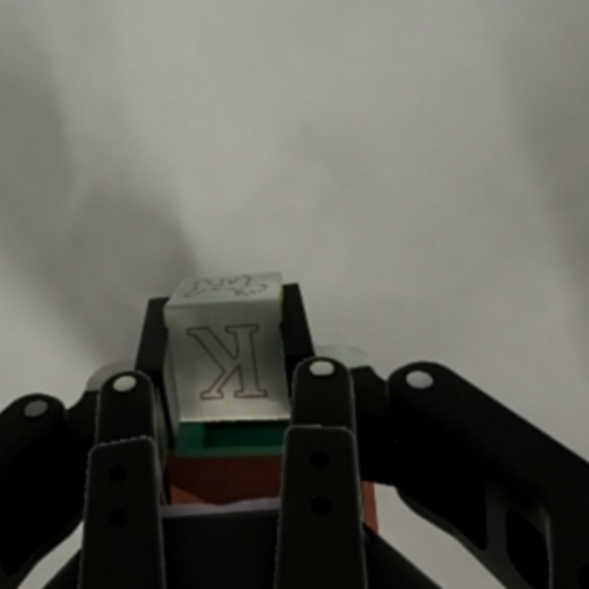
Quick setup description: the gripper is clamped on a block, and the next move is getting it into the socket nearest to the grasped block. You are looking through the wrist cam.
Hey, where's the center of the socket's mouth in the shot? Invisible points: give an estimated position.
[243, 410]
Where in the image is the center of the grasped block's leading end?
[240, 395]
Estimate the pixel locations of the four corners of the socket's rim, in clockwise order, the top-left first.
[197, 381], [293, 376], [300, 445], [186, 448]
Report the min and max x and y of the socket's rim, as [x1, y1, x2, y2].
[186, 376, 300, 448]
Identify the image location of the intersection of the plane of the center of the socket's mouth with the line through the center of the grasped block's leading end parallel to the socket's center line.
[245, 433]
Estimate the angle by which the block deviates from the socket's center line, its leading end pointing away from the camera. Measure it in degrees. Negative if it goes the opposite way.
-12
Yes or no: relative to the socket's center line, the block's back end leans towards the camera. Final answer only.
no
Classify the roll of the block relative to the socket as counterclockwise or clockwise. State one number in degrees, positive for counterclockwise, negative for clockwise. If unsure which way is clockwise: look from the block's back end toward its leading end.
-3
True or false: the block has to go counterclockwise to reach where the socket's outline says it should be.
True.
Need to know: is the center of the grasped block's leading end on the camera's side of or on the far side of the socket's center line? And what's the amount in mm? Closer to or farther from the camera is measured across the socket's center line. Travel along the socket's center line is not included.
camera's side, 10.3 mm
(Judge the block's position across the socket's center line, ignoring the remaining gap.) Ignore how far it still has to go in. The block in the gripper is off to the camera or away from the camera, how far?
To the camera, 10.3 mm.
